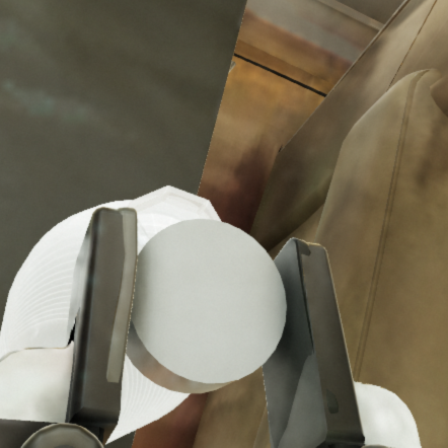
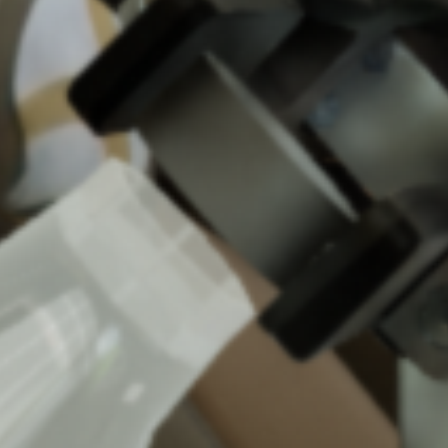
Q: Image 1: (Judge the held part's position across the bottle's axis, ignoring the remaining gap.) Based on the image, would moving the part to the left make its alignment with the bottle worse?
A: No

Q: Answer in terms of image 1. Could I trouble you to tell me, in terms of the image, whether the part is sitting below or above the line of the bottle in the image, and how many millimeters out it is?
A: Below, 15.8 mm
